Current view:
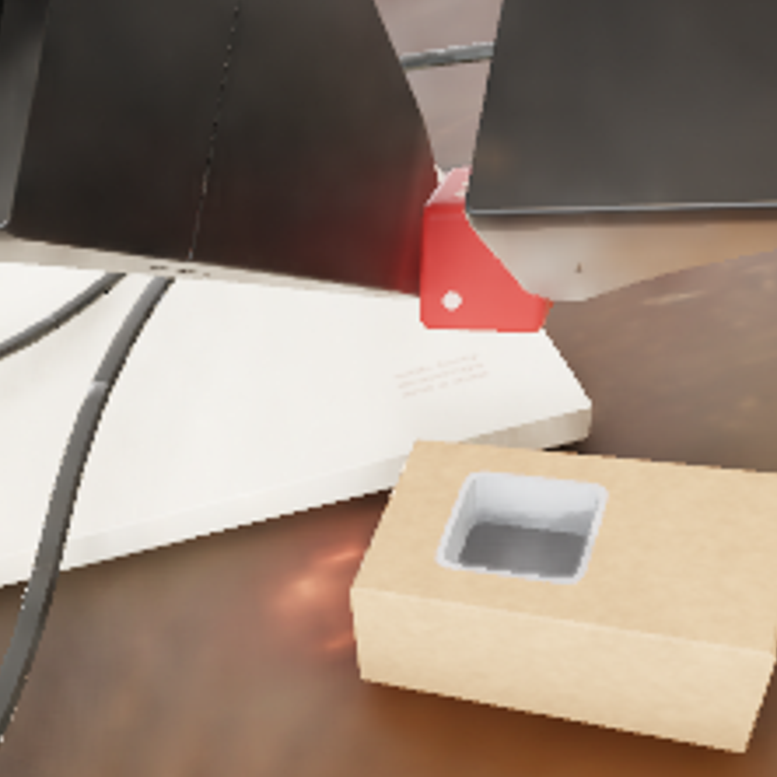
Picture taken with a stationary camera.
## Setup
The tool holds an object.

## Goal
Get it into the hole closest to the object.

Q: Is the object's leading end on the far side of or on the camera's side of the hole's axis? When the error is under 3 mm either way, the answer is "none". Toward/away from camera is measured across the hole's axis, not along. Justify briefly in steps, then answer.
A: Lower end at (490, 310), hole at (521, 525)
Gap along the axis ≈ 24.8 mm
Pushed straight in, it lands at (487, 472)
Its miss has a component of 53.3 px away from the camera
Scale that way ≈ 5.23 px/mm
Offset = 53.3 / 5.23 = 10.2 mm
Answer: Far side
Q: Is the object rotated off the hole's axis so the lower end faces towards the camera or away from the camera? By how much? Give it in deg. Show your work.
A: Lower end at (490, 310)
10 mm back along its center line: (495, 222)
If it were straight, that would be at (491, 230)
The difference has a component of 9.2 px away from the camera
At about 4.92 px/mm, that's 9.2 / 4.92 = 1.9 mm
Its back end leans asin(1.9 / 10) = 11° that way, so its lower end points towards the camera
Answer: Towards, 11°
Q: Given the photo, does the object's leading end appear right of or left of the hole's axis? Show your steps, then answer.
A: Lower end at (490, 310), hole at (521, 525)
Gap along the axis ≈ 24.8 mm
Pushed straight in, it lands at (487, 472)
Its miss has a component of 35.6 px left
Scale that way ≈ 7.98 px/mm
Offset = 35.6 / 7.98 = 4.5 mm
Answer: Left
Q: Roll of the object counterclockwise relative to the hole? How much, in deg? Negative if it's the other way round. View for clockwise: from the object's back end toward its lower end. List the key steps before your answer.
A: Across its lower end, its midline runs from (430, 308) to (553, 312)
Matched to the hole, that would run from (430, 307) to (552, 313)
So it's rolled about 2° counterclockwise
Answer: +2
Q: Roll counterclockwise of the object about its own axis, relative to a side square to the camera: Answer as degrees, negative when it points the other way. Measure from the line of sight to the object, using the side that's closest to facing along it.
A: -10
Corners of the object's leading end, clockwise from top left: (444, 284), (562, 287), (542, 338), (416, 333)
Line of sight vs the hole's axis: 46°
